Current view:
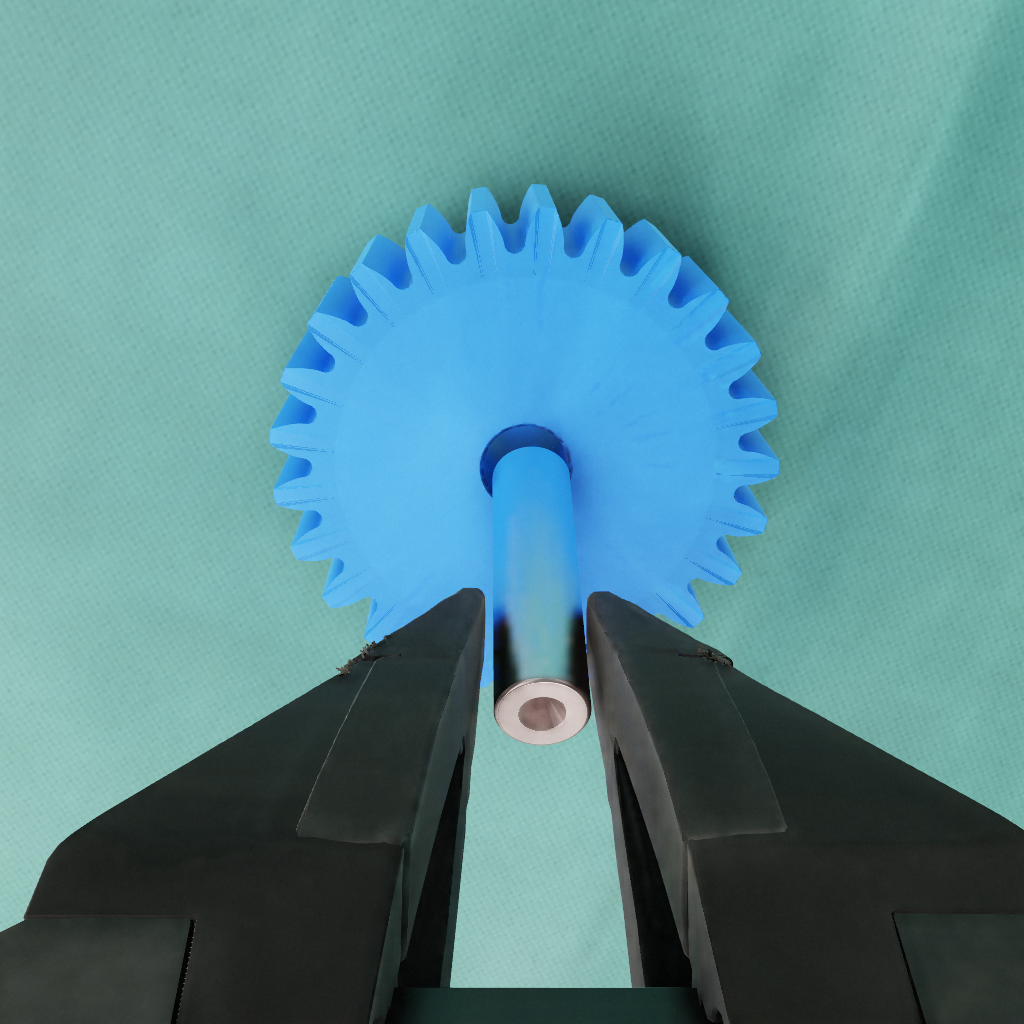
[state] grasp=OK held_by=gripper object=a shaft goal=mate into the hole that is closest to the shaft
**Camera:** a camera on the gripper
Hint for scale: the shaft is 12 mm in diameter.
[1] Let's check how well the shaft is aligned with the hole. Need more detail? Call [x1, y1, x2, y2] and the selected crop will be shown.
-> [410, 340, 710, 640]
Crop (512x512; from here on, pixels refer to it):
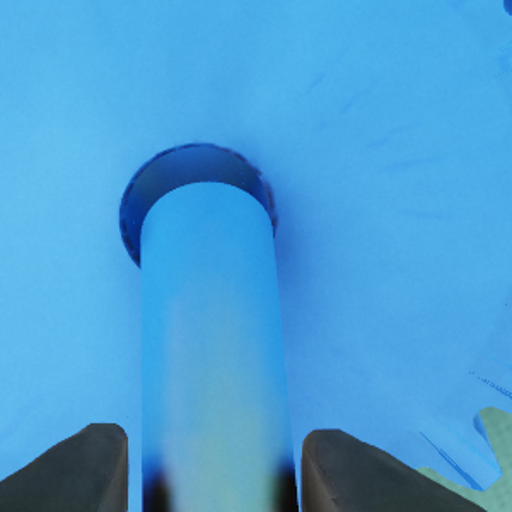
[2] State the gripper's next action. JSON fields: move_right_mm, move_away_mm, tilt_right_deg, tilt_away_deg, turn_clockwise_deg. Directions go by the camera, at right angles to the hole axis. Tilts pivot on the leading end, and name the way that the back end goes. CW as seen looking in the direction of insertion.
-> {"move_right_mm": -0.6, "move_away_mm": -0.1, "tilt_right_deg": 2, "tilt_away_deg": -15, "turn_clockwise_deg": 0}
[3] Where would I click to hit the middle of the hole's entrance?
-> (198, 218)
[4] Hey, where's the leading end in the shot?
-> (206, 233)
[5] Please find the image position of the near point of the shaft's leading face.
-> (200, 179)
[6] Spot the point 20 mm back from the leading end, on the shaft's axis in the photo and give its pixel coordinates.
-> (213, 372)
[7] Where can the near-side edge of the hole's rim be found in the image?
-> (190, 148)
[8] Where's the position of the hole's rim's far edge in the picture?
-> (205, 286)
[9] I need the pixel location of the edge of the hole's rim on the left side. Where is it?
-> (125, 226)
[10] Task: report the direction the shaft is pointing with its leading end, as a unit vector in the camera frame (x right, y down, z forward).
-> [-0.02, -0.60, 0.80]
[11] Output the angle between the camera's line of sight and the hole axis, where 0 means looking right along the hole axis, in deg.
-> 20
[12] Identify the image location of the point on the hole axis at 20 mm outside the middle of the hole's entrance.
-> (206, 298)
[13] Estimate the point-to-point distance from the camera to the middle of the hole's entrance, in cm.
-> 19.0 cm
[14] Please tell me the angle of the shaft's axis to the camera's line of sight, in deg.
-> 35
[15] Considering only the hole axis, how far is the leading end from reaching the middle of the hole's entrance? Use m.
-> 0.004 m
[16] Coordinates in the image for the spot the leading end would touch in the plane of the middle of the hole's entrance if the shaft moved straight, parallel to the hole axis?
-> (204, 218)
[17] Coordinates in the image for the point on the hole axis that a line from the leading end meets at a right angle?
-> (199, 233)
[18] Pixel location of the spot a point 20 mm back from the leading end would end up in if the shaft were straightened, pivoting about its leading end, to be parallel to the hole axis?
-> (215, 316)
